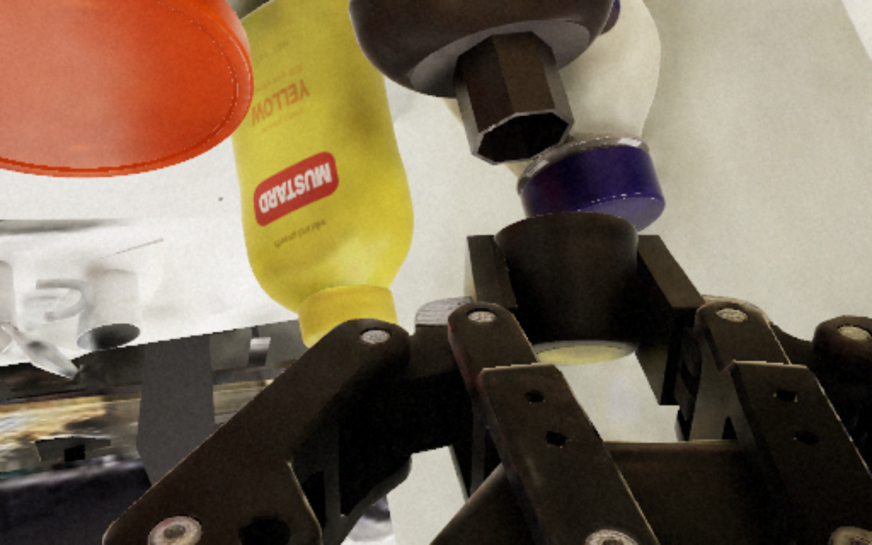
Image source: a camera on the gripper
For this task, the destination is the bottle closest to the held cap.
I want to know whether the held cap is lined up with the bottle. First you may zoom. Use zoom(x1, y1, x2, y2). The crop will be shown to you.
zoom(290, 20, 700, 430)
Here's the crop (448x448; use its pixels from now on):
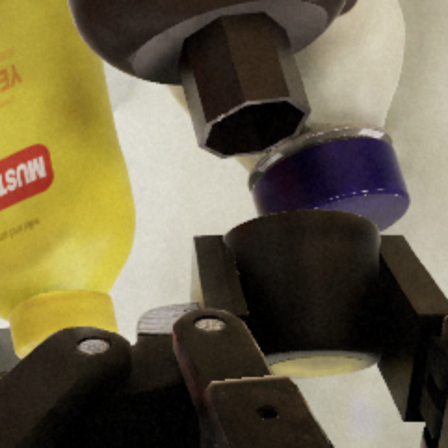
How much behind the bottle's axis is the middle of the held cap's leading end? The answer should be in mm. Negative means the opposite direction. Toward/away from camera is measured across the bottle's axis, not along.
-8.0
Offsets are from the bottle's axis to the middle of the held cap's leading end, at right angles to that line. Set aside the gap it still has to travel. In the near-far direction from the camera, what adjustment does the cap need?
Move it farther from the camera.
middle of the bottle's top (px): (254, 129)
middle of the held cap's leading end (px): (299, 238)
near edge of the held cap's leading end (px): (291, 209)
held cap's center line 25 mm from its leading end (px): (307, 359)
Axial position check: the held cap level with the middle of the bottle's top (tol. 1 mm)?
no
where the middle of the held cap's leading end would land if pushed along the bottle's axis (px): (261, 109)
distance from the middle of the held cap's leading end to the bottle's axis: 8.4 mm
